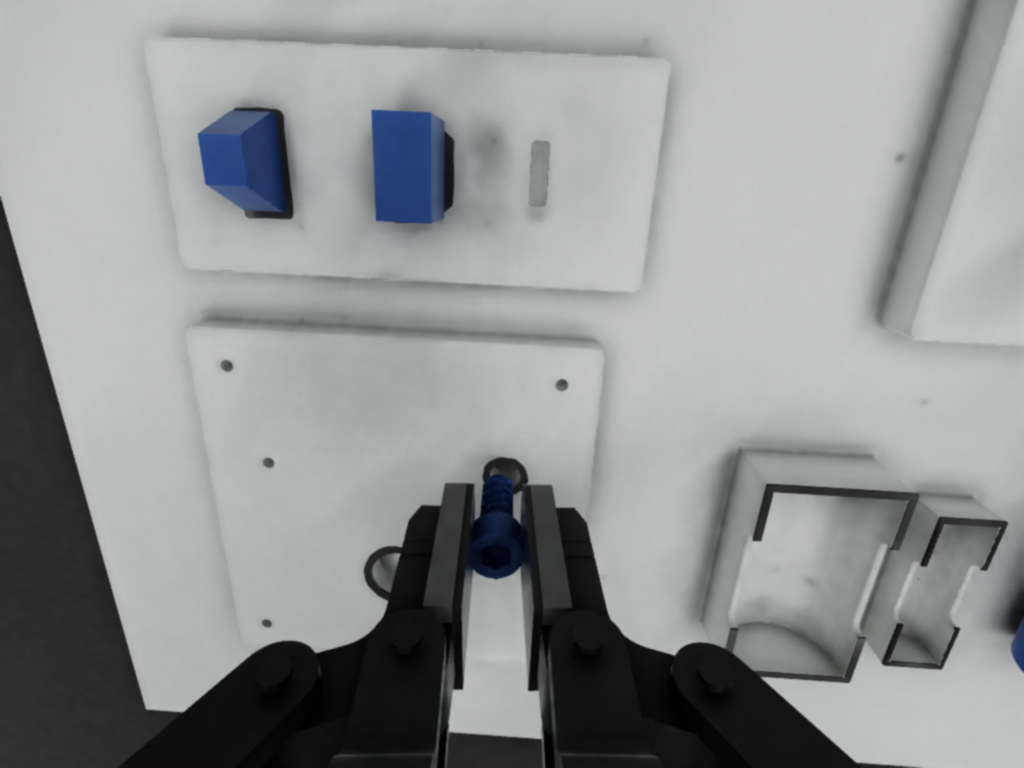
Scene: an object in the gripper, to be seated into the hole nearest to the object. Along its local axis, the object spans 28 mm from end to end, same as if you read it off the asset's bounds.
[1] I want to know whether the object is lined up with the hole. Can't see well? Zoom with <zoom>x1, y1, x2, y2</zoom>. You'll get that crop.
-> <zoom>400, 430, 570, 600</zoom>
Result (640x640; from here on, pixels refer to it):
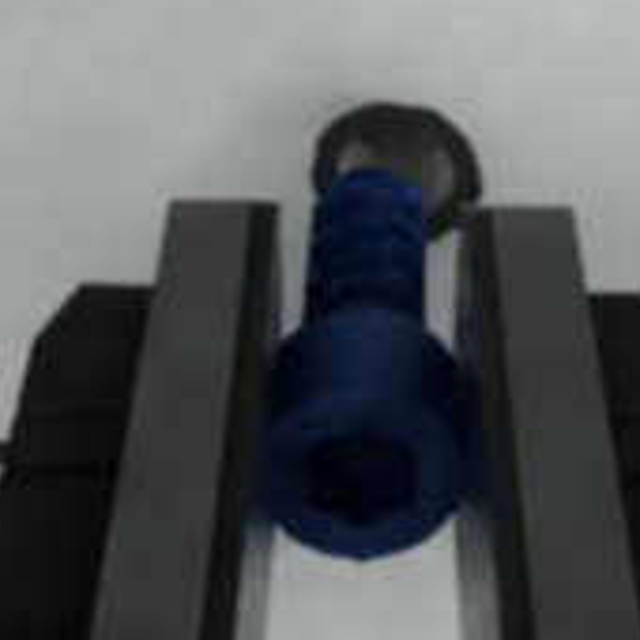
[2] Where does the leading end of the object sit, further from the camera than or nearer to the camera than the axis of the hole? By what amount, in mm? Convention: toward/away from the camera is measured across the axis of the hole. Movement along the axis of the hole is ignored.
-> nearer, 1 mm
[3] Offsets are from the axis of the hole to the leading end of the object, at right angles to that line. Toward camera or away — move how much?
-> 1 mm away from the camera.
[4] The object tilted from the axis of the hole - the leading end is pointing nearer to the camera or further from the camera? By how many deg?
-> nearer, 1°
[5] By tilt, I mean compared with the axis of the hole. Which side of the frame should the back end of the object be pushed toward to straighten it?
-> Left
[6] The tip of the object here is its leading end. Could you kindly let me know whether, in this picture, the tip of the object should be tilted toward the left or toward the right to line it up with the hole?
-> The tip should be tilted toward the right.
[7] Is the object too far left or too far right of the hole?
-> left
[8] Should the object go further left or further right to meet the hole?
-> right
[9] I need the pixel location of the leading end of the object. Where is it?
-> [368, 212]
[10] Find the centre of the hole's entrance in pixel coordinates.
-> [395, 176]
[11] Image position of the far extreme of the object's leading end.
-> [362, 260]
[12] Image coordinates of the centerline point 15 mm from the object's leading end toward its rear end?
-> [366, 339]
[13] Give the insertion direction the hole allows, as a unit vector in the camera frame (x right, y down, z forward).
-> [0.04, -0.36, 0.93]
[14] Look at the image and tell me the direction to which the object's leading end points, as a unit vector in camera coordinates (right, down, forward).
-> [-0.02, -0.38, 0.93]
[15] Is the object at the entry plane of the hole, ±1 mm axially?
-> no
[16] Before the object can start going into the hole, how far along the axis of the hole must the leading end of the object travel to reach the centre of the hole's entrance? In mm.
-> 8 mm
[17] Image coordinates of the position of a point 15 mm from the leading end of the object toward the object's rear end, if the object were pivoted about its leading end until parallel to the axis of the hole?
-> [352, 335]
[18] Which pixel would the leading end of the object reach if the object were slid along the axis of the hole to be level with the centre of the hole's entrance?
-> [375, 157]
